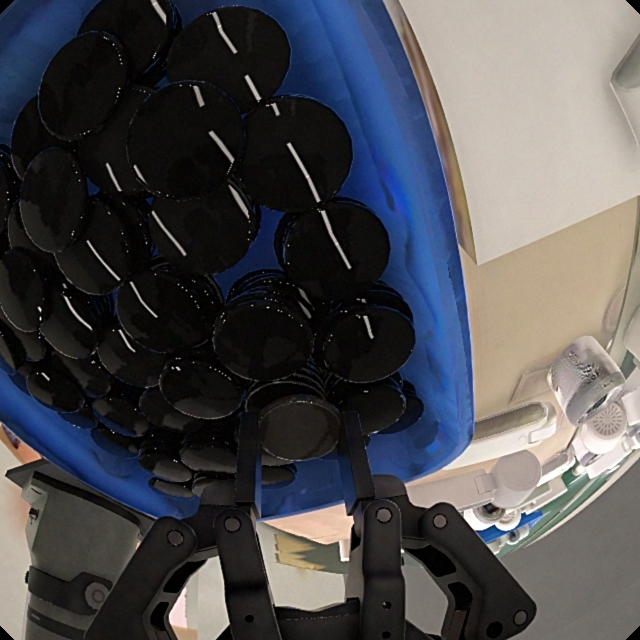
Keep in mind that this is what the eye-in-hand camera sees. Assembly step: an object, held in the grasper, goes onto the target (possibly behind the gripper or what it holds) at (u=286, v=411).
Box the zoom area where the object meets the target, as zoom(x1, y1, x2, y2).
zoom(230, 360, 380, 510)
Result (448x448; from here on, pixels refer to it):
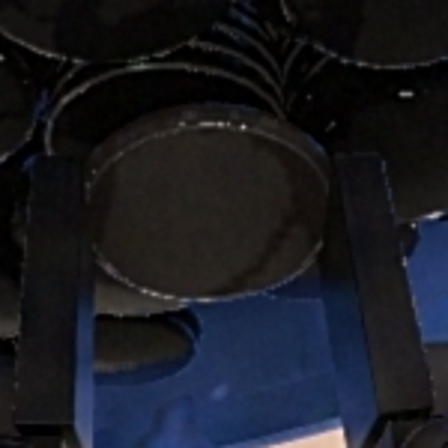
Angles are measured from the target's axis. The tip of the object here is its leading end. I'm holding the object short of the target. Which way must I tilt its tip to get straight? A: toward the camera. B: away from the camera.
A
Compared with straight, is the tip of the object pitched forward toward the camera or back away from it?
The tip is pitched back away from the camera.
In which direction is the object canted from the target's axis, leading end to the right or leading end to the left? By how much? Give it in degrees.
Right, 0.5°
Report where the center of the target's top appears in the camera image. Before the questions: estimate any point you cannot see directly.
(167, 153)
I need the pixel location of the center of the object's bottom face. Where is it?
(207, 203)
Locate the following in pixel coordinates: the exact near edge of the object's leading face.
(204, 100)
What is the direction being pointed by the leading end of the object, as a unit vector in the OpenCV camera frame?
[-0.10, -0.40, 0.91]
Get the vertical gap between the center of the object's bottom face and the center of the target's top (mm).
9.5 mm
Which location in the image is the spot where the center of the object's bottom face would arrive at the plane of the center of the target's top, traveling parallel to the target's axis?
(203, 150)
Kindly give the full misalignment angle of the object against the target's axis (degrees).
11.4°
